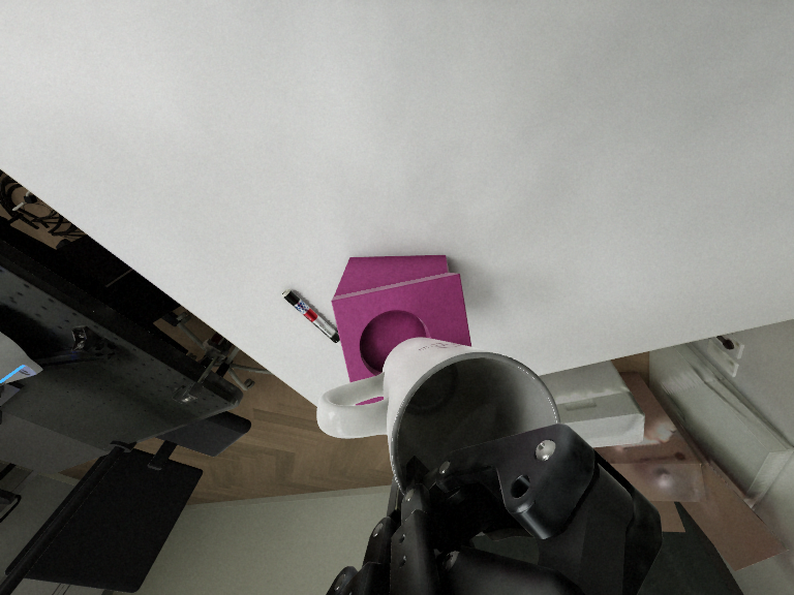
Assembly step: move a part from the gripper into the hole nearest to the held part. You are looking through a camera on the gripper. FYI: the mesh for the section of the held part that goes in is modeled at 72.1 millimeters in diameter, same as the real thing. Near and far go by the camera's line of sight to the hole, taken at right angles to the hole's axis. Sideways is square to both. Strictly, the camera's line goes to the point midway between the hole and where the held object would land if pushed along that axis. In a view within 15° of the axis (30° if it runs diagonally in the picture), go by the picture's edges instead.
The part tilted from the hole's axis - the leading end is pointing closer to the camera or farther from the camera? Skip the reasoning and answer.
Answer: Farther
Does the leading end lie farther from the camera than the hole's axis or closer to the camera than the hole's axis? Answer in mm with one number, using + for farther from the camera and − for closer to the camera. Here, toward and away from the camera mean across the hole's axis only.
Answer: +25.4
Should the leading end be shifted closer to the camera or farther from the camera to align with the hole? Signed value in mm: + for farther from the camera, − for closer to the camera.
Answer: -25.4
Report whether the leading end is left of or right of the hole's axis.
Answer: Right
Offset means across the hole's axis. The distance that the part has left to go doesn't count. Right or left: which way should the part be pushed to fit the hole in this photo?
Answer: It should be pushed to the left.
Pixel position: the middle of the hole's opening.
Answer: (396, 345)
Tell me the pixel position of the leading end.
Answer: (419, 375)
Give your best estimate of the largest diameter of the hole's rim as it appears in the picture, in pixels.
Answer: 73
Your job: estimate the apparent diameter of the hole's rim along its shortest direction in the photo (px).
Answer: 69
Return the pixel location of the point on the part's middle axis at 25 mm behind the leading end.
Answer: (426, 382)
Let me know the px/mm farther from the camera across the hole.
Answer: 0.9
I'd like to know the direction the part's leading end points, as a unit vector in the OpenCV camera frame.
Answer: [-0.14, 0.03, 0.99]
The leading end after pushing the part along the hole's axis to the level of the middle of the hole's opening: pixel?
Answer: (412, 363)
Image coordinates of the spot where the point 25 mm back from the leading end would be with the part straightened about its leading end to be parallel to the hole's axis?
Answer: (427, 386)
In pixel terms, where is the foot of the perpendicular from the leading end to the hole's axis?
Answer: (401, 355)
